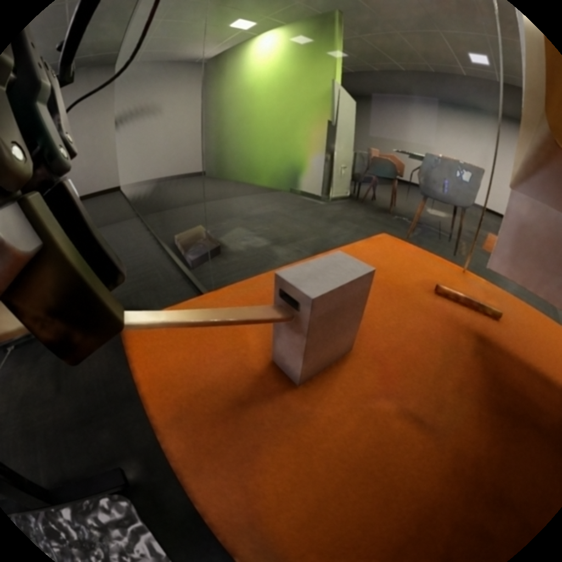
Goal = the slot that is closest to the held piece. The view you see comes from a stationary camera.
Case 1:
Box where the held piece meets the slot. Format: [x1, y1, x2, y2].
[210, 270, 330, 390]
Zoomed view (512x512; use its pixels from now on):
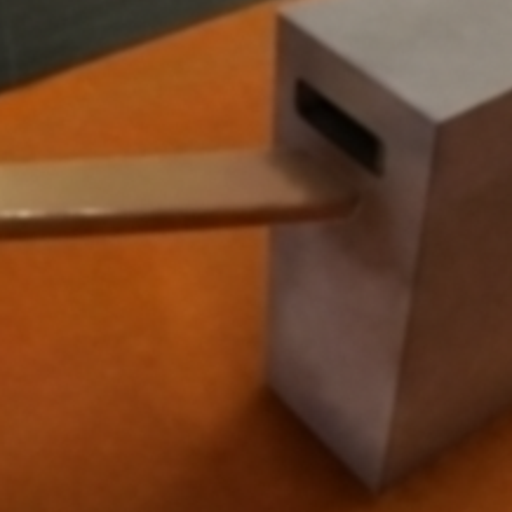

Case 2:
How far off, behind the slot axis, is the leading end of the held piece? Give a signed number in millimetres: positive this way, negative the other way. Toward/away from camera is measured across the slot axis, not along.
+2

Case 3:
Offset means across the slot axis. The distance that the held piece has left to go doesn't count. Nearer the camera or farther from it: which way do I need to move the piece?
Nearer the camera.
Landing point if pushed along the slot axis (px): (349, 175)
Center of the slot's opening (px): (338, 127)

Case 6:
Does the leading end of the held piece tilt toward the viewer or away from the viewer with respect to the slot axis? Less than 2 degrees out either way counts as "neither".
Away

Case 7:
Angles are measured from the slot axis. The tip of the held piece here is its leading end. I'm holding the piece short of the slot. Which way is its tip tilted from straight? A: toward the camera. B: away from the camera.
B
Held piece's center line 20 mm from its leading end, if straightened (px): (182, 250)

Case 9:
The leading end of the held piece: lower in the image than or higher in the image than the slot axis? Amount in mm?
5 mm lower

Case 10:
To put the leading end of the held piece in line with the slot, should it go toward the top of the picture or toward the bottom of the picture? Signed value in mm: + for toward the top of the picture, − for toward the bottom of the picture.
+5

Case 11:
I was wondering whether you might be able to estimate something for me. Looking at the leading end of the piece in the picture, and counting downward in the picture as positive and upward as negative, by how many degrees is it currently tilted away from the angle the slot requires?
+14°

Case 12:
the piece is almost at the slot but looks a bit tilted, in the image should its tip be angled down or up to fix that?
its tip should be angled up.
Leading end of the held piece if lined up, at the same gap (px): (323, 133)
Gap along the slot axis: 2 mm
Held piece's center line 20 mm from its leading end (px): (193, 191)
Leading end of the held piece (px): (335, 181)
